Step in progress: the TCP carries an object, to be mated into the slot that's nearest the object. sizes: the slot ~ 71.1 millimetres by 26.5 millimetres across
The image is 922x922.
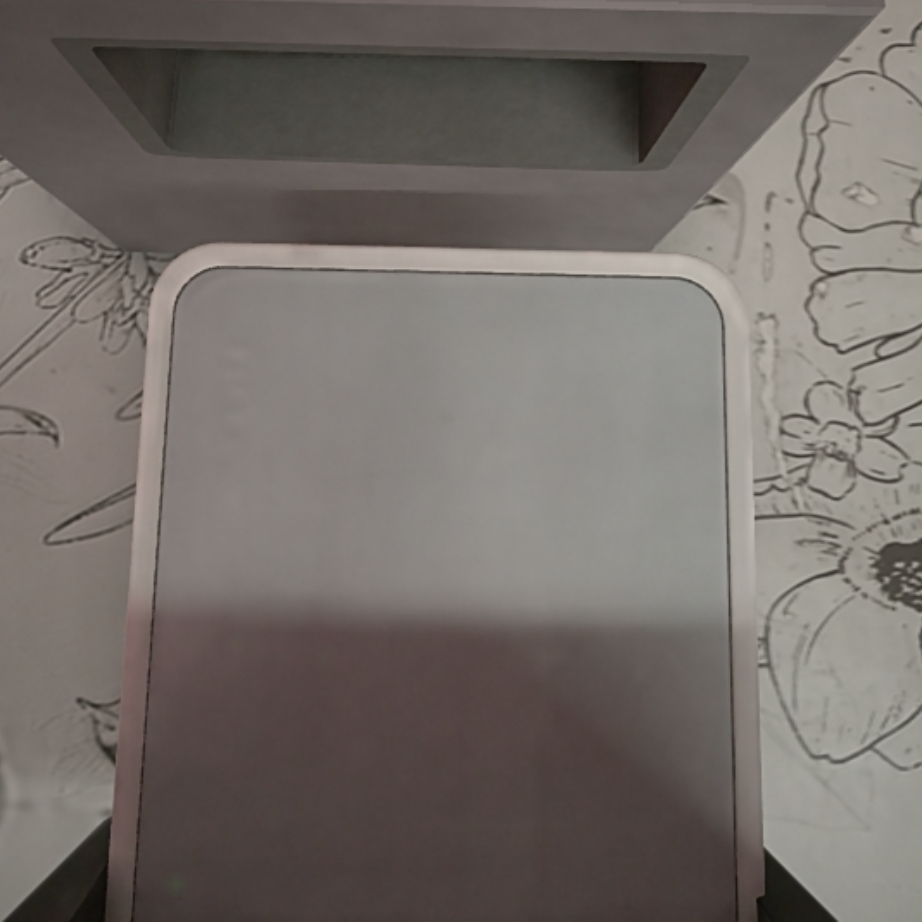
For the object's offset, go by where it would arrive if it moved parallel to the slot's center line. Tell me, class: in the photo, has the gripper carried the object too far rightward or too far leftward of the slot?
It has carried it too far rightward.
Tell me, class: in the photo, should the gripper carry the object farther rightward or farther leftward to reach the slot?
It should carry it farther leftward.
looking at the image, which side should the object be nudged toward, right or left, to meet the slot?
left
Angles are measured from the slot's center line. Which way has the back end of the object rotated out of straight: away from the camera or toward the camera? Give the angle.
Away from the camera, 2°
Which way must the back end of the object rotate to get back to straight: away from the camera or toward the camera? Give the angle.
Toward the camera, 2°
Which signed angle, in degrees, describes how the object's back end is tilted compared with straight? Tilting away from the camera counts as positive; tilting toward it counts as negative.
+2°
